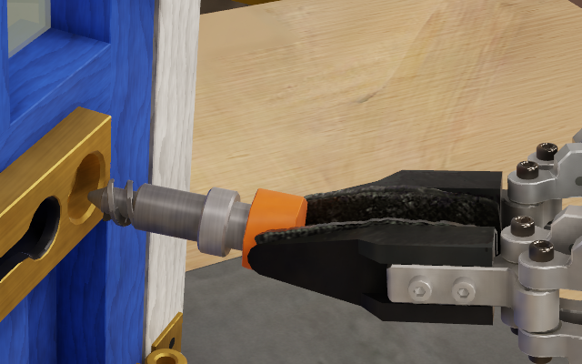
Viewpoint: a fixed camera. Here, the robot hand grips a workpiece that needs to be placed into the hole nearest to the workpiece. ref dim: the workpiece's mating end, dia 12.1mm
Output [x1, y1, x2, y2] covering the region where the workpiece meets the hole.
[70, 60, 330, 320]
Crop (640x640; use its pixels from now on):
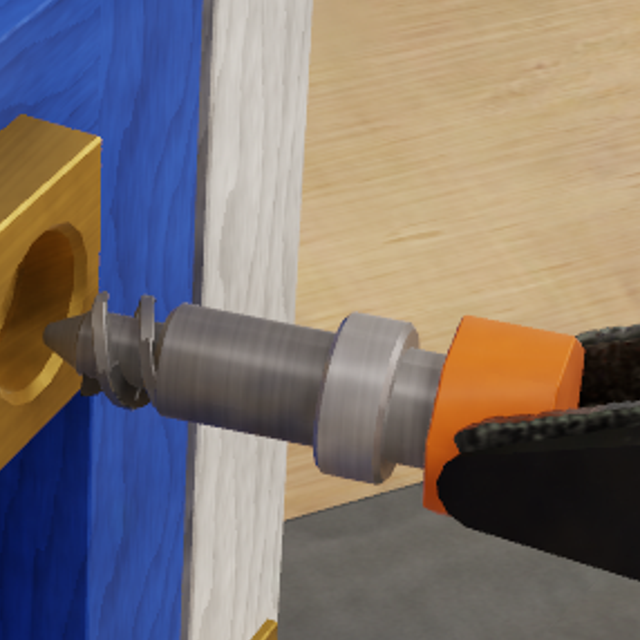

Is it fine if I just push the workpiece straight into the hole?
Not yet. Swing the workpiece's rear end 6 degrees toward the bottom of the picture and 8 degrees nearer to the camera, pivoting on its leading end. Then push it straight in.

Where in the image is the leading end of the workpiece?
(45, 333)

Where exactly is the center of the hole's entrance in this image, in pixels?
(38, 313)

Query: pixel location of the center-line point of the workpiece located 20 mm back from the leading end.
(229, 370)

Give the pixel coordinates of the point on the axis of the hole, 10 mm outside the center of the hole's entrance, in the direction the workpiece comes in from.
(123, 339)

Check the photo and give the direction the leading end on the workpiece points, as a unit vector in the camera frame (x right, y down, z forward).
[-0.97, -0.19, 0.14]

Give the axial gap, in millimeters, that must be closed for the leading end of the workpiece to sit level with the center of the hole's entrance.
2 mm

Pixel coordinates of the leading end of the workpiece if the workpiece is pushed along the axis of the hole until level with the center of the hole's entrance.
(32, 329)
